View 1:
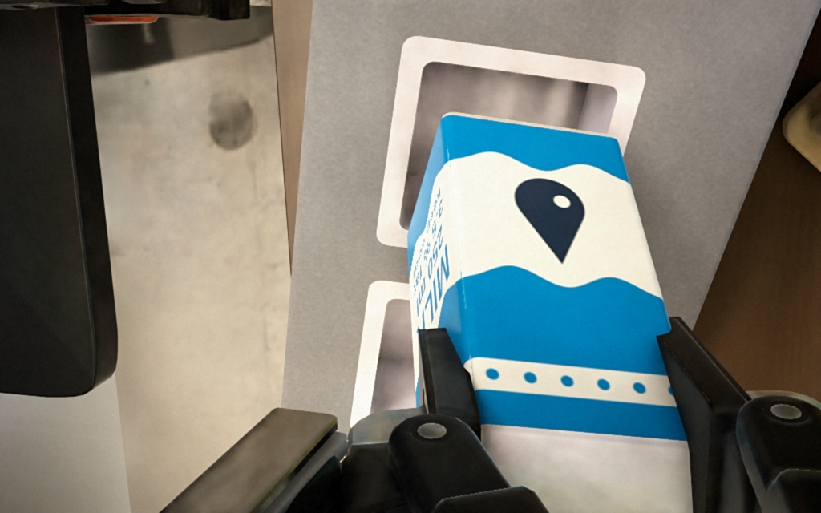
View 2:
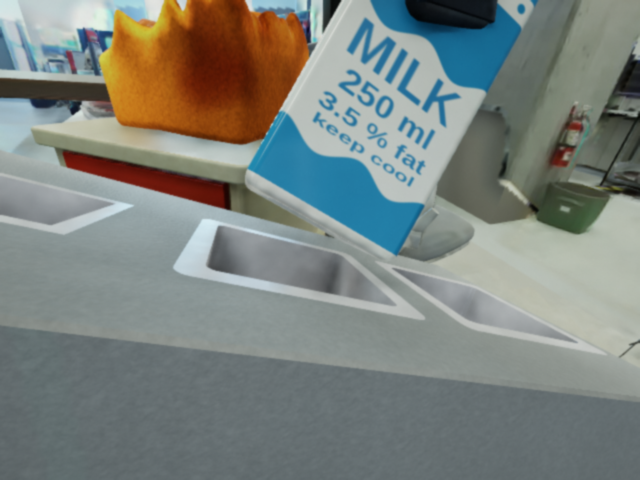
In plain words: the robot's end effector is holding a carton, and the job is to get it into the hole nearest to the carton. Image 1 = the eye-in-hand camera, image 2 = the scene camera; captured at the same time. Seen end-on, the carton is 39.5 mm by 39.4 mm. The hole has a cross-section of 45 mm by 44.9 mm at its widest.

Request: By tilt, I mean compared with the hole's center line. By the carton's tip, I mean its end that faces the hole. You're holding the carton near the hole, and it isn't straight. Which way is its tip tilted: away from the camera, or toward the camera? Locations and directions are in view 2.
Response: toward
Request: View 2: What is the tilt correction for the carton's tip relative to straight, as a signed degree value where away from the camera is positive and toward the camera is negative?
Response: +9°
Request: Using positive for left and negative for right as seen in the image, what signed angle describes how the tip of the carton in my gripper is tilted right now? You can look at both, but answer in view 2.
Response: 12°
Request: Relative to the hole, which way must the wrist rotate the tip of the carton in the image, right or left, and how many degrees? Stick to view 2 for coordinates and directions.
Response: Right, 12 degrees
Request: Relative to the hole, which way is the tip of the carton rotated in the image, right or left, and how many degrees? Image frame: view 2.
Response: Left, 12 degrees
